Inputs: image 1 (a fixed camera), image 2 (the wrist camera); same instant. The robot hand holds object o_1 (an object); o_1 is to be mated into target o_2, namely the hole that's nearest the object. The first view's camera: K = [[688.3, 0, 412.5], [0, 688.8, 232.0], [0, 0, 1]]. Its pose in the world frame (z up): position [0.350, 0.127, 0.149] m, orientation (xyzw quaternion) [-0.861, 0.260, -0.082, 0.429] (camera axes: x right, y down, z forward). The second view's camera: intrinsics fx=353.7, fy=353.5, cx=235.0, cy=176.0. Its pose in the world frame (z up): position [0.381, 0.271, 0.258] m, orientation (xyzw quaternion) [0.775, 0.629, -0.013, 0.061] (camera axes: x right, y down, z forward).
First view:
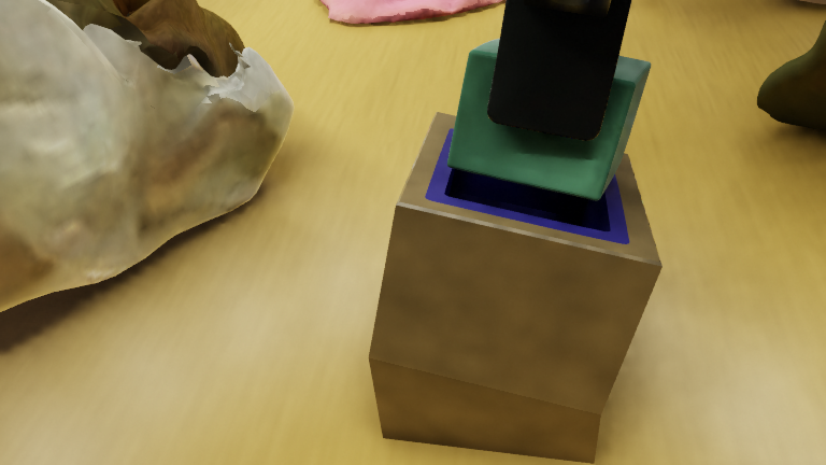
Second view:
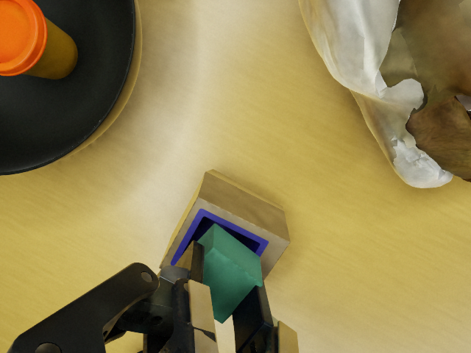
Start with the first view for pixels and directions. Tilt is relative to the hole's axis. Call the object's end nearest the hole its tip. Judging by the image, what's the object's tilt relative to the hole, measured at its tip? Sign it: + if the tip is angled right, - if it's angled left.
3°
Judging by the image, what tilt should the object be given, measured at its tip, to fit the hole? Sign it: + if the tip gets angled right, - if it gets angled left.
-3°
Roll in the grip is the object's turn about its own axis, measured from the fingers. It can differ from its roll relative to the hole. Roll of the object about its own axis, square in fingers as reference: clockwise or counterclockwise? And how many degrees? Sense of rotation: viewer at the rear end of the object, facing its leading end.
Clockwise, 8 deg
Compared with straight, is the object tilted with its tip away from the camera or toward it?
It's tilted with its tip toward the camera.
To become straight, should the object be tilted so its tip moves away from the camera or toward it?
It should be tilted so its tip moves away from the camera.
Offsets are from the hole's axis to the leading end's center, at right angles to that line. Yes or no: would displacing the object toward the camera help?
Yes
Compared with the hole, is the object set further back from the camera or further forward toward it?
Further back
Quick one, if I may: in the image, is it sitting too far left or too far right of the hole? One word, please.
right
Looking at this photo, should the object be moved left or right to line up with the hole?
It should be moved left.
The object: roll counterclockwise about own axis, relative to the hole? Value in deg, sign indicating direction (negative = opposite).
-14
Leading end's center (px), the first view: (538, 166)
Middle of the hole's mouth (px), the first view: (529, 178)
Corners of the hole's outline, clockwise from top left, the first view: (461, 134), (599, 165), (613, 234), (443, 195)
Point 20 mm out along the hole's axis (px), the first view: (552, 95)
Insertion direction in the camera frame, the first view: [-0.17, 0.86, 0.49]
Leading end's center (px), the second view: (219, 259)
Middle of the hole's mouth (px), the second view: (219, 253)
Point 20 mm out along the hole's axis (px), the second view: (216, 274)
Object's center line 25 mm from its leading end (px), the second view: (219, 287)
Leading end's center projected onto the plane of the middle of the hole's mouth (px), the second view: (219, 256)
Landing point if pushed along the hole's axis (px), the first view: (534, 178)
